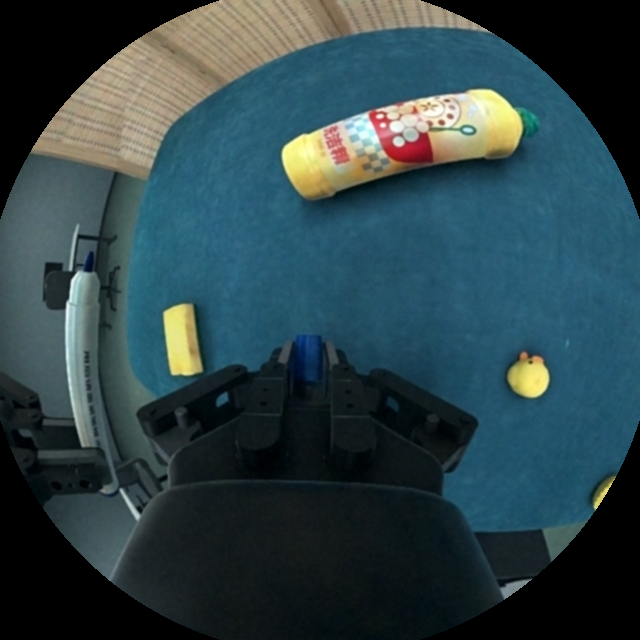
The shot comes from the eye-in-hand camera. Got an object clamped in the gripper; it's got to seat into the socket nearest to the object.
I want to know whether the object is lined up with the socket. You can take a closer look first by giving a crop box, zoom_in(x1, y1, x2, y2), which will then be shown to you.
zoom_in(260, 310, 380, 430)
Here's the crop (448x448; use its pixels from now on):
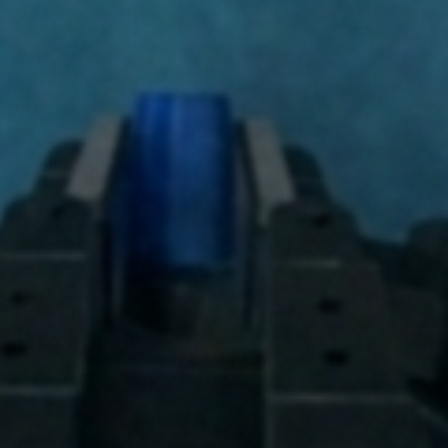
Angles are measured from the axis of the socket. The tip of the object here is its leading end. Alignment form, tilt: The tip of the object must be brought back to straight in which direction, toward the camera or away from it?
The tip must be brought back 14° away from the camera.
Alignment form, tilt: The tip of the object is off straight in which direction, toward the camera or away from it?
The tip is off straight by 14° toward the camera.
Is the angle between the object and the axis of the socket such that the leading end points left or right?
Right
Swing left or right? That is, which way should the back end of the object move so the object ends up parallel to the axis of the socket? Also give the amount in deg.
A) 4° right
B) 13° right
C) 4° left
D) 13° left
B
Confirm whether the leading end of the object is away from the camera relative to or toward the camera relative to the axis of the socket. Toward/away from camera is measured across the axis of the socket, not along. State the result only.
Away
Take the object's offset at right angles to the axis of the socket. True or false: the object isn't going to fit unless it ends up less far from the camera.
True
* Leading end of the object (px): (179, 255)
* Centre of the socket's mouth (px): (172, 307)
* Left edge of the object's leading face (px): (126, 253)
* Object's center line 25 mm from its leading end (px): (182, 115)
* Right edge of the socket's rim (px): (230, 321)
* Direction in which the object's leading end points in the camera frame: [-0.02, 1.00, -0.08]
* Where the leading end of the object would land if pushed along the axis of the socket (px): (174, 275)
